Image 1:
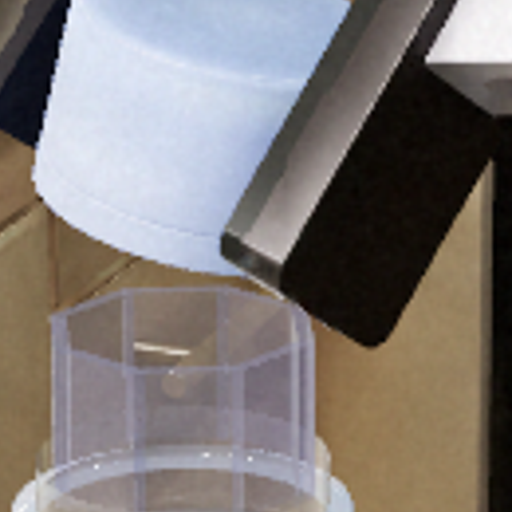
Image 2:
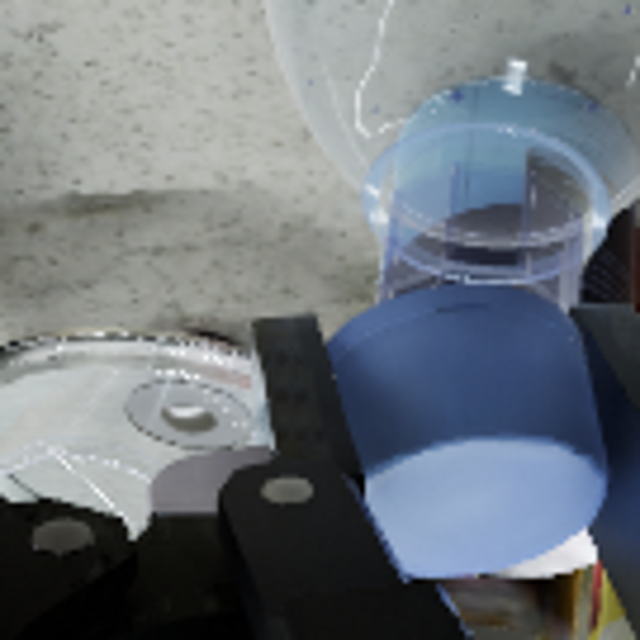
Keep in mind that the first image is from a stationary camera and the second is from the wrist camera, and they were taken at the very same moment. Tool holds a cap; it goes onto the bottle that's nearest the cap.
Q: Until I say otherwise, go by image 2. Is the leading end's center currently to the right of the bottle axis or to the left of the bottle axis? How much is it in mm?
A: 2.5 mm left
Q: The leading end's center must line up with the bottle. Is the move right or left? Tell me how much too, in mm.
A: 2.5 mm right
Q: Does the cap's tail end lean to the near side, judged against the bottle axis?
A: Yes
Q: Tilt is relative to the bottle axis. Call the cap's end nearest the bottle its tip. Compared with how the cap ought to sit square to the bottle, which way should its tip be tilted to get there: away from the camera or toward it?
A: Toward it
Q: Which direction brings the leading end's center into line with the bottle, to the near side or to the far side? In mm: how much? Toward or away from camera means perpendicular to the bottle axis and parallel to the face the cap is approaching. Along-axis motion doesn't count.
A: 5.4 mm to the far side
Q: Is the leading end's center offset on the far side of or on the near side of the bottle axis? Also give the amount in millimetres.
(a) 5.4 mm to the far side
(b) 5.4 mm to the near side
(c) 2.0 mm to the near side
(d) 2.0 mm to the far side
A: b
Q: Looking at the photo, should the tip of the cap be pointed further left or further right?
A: It should be pointed further right.
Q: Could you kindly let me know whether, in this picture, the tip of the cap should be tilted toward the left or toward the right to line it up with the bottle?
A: The tip should be tilted toward the right.
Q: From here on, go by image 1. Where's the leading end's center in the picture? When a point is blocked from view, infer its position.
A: x=198, y=204
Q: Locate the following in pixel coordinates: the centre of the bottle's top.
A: x=181, y=328
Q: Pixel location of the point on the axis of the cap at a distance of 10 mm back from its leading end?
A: x=220, y=103
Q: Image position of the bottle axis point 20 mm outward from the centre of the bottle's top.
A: x=179, y=112
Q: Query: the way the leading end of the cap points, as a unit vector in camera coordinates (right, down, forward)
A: [-0.22, 0.91, 0.34]
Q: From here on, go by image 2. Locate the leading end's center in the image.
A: x=448, y=368
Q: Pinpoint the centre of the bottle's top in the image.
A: x=474, y=325
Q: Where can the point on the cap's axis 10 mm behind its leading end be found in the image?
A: x=460, y=444
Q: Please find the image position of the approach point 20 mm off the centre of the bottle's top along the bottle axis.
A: x=459, y=475
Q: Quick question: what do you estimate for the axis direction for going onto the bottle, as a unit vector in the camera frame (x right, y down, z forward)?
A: [0.17, -0.79, 0.59]
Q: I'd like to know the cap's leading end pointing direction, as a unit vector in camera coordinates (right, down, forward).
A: [-0.05, -0.76, 0.65]
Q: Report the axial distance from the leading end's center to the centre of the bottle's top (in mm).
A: 9.7
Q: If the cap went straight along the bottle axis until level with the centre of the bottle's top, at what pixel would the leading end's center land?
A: x=456, y=296
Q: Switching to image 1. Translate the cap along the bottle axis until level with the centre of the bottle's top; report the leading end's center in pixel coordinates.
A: x=198, y=307
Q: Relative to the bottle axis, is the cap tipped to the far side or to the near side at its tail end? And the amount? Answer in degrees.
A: 6° to the near side
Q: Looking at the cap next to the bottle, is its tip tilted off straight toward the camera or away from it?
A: Its tip is tilted off away from the camera.
